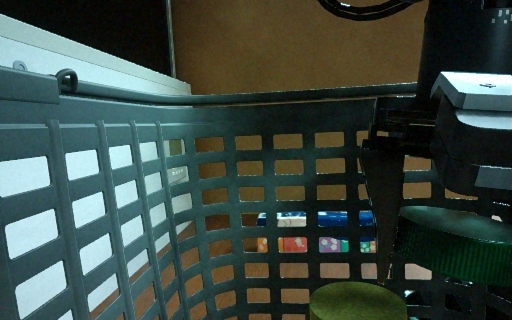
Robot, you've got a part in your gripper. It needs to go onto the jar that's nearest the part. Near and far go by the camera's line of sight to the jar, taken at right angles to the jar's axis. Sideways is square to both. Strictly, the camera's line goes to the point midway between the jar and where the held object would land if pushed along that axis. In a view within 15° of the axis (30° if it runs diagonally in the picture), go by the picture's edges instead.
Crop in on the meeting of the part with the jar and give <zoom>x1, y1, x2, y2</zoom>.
<zoom>222, 30, 512, 320</zoom>
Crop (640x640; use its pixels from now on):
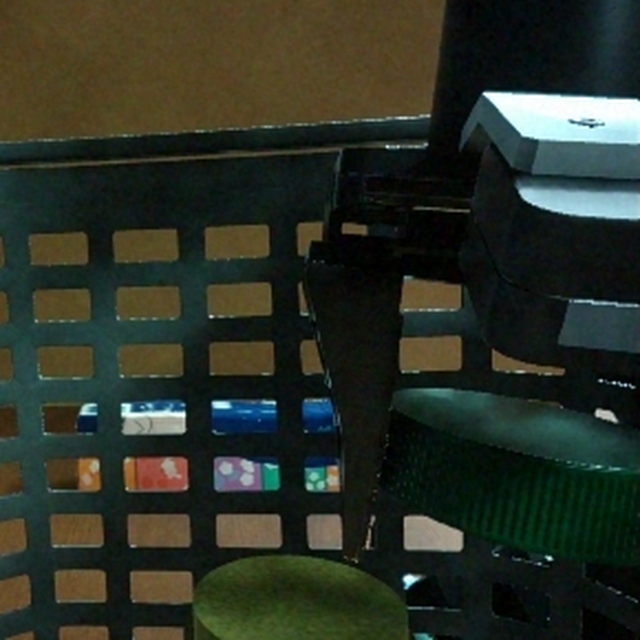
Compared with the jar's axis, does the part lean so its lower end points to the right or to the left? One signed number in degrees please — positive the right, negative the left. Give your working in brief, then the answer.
Lower end at (510, 500)
20 mm back along its center line: (523, 423)
If it were straight, that would be at (510, 422)
The difference has a component of 13.2 px to the right
At about 4.67 px/mm, that's 13.2 / 4.67 = 2.8 mm
Its upper end leans asin(2.8 / 20) = 8° that way, so its lower end points to the left
So: -8
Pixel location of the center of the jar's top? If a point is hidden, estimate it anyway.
(296, 601)
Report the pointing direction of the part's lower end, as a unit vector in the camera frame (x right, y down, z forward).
[-0.09, 0.99, 0.12]
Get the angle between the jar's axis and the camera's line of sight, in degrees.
62
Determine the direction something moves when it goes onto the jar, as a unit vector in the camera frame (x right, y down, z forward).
[0.05, 0.99, 0.10]
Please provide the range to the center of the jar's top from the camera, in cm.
23.9 cm
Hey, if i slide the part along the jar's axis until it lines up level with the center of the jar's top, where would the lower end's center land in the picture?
(509, 639)
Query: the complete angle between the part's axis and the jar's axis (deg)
8
